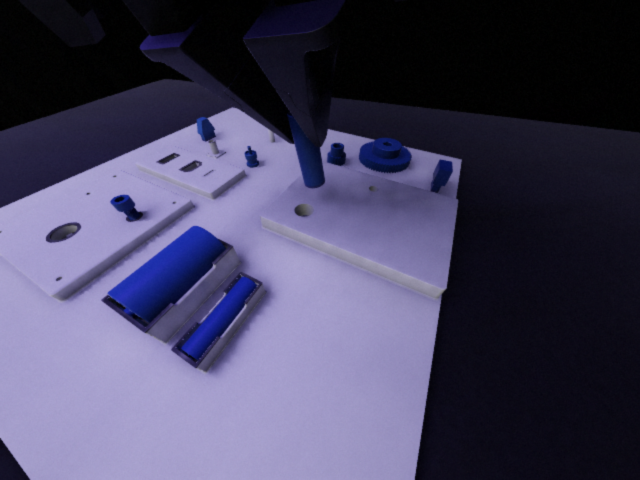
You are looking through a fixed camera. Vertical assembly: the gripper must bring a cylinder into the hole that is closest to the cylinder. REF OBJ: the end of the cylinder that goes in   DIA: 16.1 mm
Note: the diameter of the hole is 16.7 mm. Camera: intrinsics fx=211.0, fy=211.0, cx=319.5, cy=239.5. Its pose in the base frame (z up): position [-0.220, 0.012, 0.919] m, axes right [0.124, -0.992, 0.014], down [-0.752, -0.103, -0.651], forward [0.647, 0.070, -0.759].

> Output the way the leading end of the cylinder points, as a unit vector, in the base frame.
[0.03, -0.16, -0.99]

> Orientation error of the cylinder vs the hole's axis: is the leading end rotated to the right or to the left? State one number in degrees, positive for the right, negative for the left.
9

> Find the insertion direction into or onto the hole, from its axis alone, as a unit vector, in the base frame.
[0.00, 0.00, -1.00]
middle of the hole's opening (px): (304, 209)
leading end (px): (314, 182)
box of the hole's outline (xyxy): [294, 203, 313, 216]
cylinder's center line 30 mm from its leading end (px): (307, 143)
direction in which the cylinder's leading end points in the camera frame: [0.15, 0.64, 0.75]
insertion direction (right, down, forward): [-0.01, 0.65, 0.76]
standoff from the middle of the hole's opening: 28.4 mm
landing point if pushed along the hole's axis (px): (314, 210)
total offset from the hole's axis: 9.3 mm
